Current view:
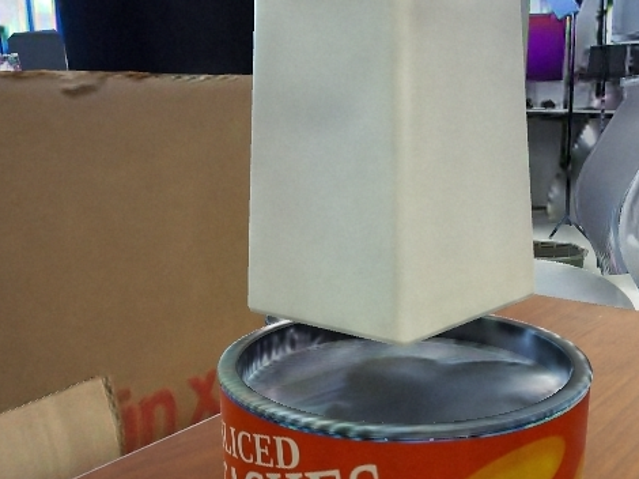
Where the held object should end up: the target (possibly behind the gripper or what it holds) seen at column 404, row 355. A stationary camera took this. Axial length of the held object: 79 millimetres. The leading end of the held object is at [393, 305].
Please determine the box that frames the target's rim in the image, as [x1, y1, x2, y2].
[237, 310, 570, 421]
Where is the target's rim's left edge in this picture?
[239, 354]
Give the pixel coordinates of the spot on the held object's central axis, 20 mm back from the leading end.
[389, 185]
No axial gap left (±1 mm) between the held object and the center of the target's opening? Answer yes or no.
no
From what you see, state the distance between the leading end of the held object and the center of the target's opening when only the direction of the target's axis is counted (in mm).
10
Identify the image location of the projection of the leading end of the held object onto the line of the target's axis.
[404, 299]
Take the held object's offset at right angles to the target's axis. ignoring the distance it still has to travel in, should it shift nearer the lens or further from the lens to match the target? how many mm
further from the lens, 4 mm
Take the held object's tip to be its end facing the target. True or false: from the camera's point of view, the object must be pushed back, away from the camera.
True
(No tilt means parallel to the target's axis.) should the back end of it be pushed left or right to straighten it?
right
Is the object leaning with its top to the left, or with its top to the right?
Top to the left
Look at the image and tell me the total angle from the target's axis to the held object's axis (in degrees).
2
